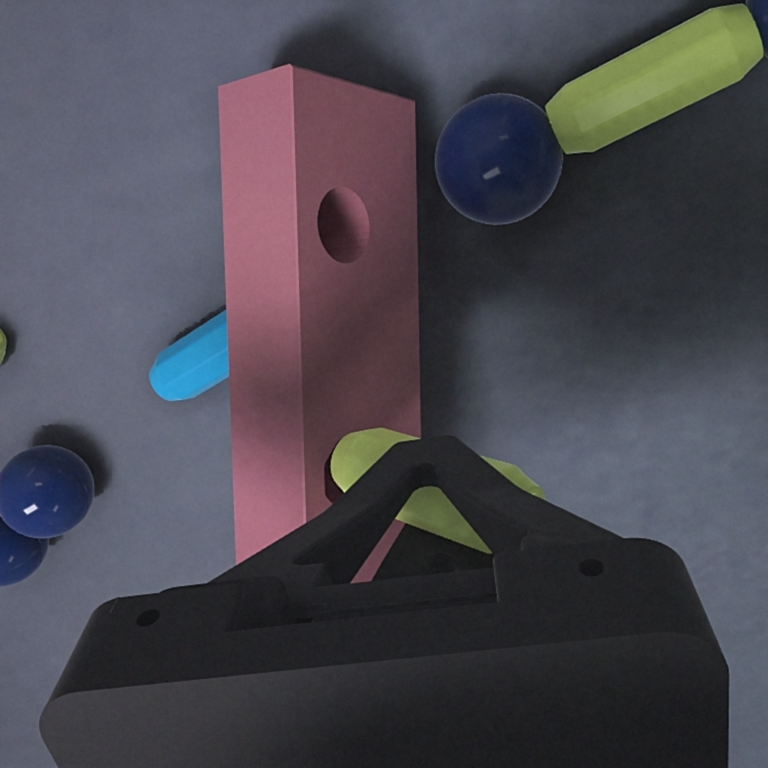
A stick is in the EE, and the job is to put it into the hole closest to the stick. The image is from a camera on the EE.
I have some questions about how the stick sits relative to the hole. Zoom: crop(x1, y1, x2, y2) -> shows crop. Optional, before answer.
crop(190, 350, 410, 570)
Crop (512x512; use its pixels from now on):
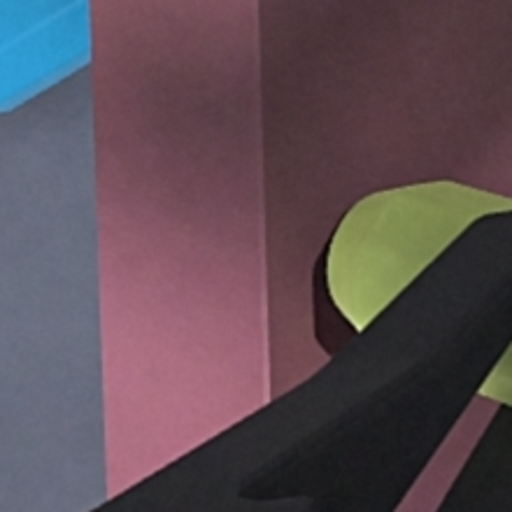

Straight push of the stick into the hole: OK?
Not yet. Swing the stick's rear end 8° toward the top of the picture, pivoting on its leading end. Shift the stick 4 mm toward the bottom of the picture and 7 mm further from the camera. Then slide it straight in.
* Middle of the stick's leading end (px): x=371, y=254
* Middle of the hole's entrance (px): x=373, y=288
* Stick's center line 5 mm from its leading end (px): x=406, y=265
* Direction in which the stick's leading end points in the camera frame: [-0.75, -0.18, 0.64]
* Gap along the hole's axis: 5 mm
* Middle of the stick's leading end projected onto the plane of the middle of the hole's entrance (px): x=335, y=249
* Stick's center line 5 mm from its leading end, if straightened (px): x=406, y=259
